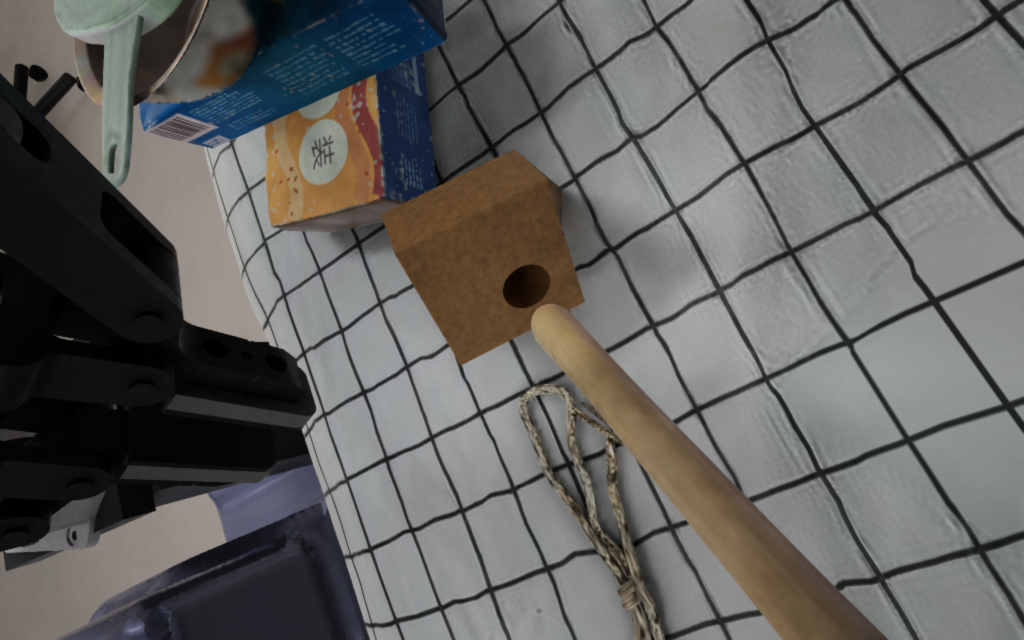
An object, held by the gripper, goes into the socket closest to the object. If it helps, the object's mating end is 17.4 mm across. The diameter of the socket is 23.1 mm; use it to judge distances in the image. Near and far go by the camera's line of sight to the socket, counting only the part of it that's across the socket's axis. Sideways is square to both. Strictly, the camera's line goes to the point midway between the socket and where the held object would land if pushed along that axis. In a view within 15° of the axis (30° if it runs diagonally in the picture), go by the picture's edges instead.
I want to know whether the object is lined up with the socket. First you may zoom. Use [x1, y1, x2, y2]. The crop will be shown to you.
[430, 180, 660, 410]
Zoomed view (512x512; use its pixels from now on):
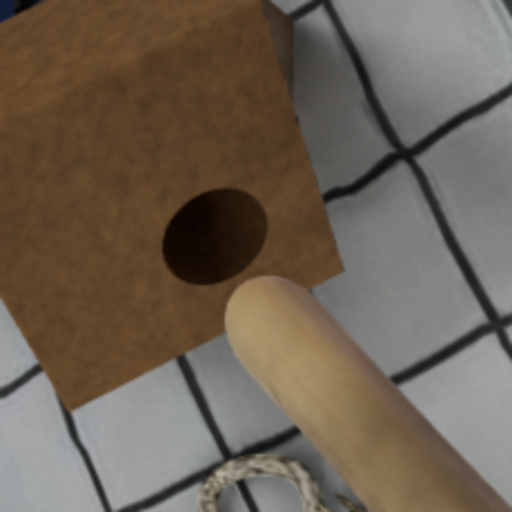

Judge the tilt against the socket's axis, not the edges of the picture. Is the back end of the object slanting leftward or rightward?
It slants rightward.

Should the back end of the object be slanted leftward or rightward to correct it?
It should be slanted leftward.

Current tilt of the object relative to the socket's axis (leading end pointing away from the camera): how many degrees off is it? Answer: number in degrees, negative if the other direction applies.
1

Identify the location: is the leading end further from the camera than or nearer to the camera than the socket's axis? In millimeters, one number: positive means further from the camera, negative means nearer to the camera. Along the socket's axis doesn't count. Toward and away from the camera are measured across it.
-5.7

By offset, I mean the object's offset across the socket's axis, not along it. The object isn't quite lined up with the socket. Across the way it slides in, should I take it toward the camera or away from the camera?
away
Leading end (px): (255, 305)
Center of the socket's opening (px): (215, 237)
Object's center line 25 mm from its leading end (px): (323, 380)

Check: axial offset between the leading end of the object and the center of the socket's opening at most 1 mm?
No
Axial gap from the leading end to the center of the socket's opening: 30.1 mm
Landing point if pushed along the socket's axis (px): (199, 222)
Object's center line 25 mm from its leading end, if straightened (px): (313, 388)
